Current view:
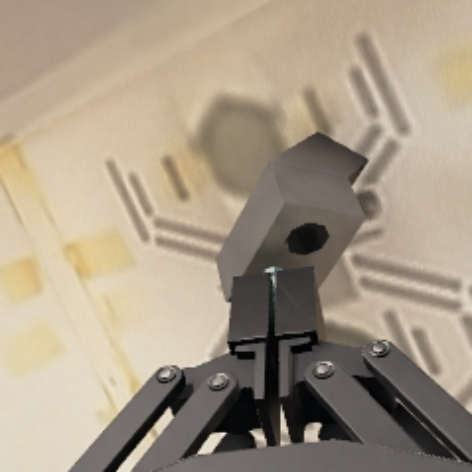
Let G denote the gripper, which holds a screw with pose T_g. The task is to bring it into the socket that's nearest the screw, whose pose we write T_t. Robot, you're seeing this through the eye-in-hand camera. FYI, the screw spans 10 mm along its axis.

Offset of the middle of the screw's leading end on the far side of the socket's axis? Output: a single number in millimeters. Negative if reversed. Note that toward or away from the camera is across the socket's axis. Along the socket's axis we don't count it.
+4.2
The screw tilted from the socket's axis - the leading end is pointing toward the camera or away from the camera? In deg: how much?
Can't tell exactly from this view: somewhere between 11 degrees toward and 19 degrees away. A closer look or another angle would help.
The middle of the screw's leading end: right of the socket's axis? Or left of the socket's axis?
left
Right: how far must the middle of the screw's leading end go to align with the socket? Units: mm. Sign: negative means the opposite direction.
+9.0
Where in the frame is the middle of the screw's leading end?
(273, 272)
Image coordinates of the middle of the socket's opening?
(307, 239)
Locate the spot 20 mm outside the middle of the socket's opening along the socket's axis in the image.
(333, 312)
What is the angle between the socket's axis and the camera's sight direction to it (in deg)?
48
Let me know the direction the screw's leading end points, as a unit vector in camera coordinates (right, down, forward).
[-0.10, -0.74, 0.67]
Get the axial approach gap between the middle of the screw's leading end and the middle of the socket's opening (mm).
2.1
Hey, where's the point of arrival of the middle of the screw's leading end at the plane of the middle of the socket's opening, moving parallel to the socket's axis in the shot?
(271, 264)
